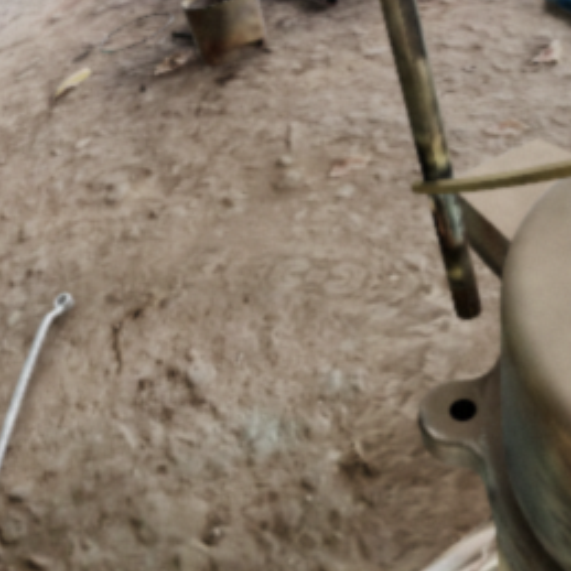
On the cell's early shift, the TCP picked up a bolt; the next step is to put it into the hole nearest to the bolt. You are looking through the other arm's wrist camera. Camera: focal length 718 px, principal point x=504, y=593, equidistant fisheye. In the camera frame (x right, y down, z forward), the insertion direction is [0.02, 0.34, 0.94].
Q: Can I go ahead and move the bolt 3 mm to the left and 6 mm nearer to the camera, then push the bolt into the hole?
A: No. Tilt the bolt's rear end 5° to the right and 11° nearer to the camera, pivoting on its lower end. Then make that move, and slide it straight in.
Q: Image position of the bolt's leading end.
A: x=469, y=313
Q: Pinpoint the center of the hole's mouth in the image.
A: x=462, y=410
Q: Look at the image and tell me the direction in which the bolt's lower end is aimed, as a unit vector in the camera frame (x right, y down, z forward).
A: [0.13, 0.50, 0.86]
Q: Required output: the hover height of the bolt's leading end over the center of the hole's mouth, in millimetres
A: 24 mm
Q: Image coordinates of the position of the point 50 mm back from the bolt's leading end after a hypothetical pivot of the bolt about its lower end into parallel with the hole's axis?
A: x=448, y=90
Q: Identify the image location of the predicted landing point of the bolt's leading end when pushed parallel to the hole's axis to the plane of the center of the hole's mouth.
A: x=476, y=385
